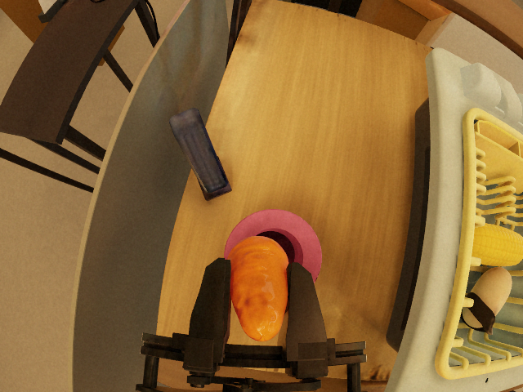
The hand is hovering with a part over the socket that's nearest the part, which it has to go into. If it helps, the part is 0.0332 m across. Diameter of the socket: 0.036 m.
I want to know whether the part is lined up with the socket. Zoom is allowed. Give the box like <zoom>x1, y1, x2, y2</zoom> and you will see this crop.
<zoom>150, 150, 360, 360</zoom>
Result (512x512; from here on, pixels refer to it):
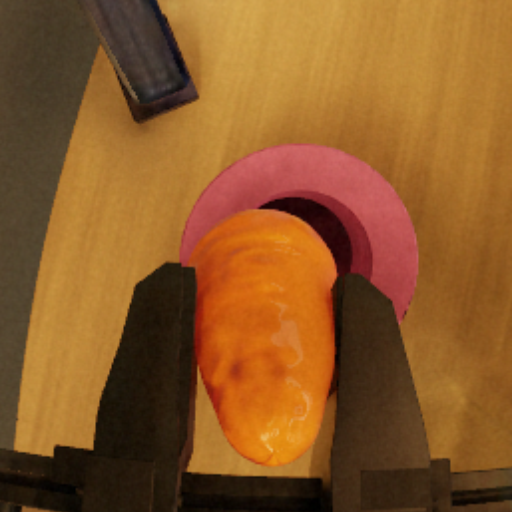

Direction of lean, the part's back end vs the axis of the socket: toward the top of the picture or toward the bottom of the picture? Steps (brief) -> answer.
Leading end at (260, 270)
50 mm back along its center line: (271, 416)
If it were straight, that would be at (261, 292)
The difference has a component of 130.7 px toward the bottom of the picture
At about 6.26 px/mm, that's 130.7 / 6.26 = 20.9 mm
Its back end leans asin(20.9 / 50) = 25° that way, so its leading end points toward the top of the picture
So: Down

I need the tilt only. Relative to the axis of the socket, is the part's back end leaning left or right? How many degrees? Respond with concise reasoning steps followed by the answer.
Leading end at (260, 270)
50 mm back along its center line: (271, 416)
If it were straight, that would be at (261, 292)
The difference has a component of 10.4 px right
At about 6.55 px/mm, that's 10.4 / 6.55 = 1.6 mm
Its back end leans asin(1.6 / 50) = 2° that way, so its leading end points left
So: Right, 2 degrees

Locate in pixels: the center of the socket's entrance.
(300, 263)

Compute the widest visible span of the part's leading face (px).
138 px

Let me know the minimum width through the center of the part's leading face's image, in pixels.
121 px

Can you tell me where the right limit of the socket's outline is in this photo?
(373, 261)

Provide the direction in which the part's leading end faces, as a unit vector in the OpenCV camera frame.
[-0.05, -0.25, 0.97]

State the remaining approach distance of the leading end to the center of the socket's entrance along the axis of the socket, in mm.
Unclear when looking along the axis: roughly 7 to 24 mm. A side view would help.

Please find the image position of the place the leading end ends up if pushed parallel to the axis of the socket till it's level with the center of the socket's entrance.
(259, 267)

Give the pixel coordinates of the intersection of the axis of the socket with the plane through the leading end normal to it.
(303, 265)
